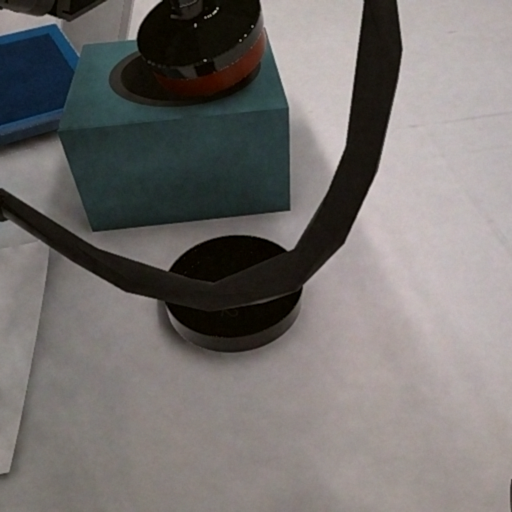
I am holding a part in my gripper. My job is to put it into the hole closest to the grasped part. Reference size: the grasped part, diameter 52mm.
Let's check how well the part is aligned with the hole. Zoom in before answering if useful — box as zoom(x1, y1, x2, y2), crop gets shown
zoom(40, 0, 340, 300)
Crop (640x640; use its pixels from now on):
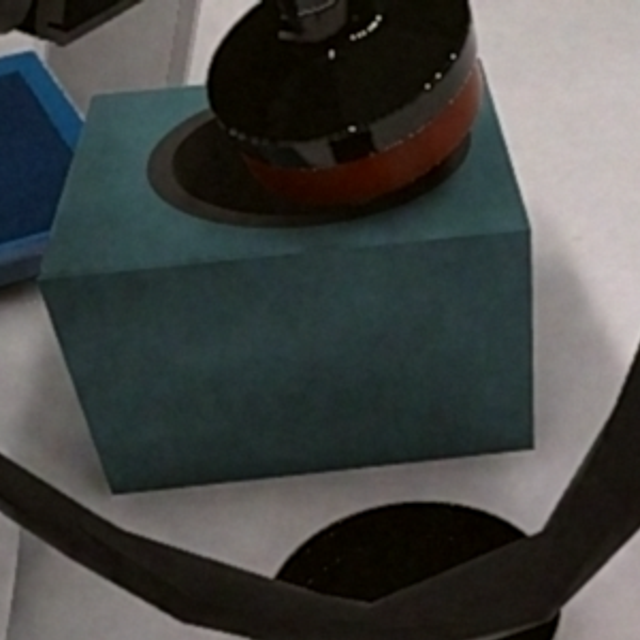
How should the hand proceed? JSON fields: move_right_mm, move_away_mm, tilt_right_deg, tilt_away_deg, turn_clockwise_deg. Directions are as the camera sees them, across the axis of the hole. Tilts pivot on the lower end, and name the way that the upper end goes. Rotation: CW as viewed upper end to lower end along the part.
{"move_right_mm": -11.4, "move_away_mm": 10.3, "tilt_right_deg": 13, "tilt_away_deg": 13, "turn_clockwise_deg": 0}
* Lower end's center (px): (361, 113)
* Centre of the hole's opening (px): (309, 147)
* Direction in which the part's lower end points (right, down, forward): [0.25, 0.50, 0.83]
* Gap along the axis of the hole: 10.3 mm
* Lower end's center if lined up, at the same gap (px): (302, 99)
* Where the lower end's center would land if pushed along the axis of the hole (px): (367, 163)
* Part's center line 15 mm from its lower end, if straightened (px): (352, 36)
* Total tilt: 18.2°
